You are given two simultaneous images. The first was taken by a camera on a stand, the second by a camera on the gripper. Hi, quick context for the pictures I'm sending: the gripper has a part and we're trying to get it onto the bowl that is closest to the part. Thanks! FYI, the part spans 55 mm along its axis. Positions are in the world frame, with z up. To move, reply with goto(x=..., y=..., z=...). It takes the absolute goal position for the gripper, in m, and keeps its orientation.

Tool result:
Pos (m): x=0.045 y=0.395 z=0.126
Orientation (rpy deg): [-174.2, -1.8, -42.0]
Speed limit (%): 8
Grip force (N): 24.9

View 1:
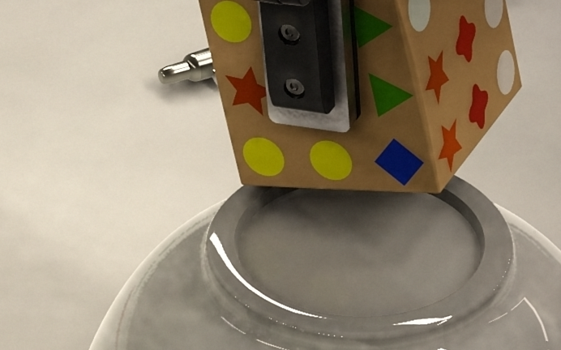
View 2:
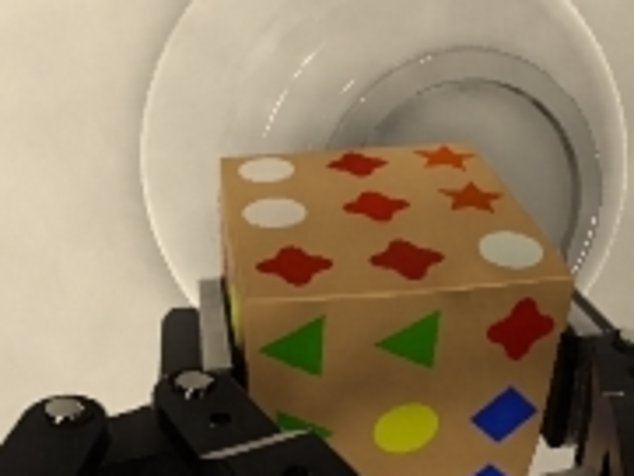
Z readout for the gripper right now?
0.126 m
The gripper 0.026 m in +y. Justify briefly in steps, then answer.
Now at x=0.045 y=0.395 z=0.126
Move by x=0.000 y=0.026 z=0.000
x: 0.045 + 0.000 = 0.045
y: 0.395 + 0.026 = 0.421
z: 0.126 + 0.000 = 0.126
So: goto(x=0.045, y=0.421, z=0.126)
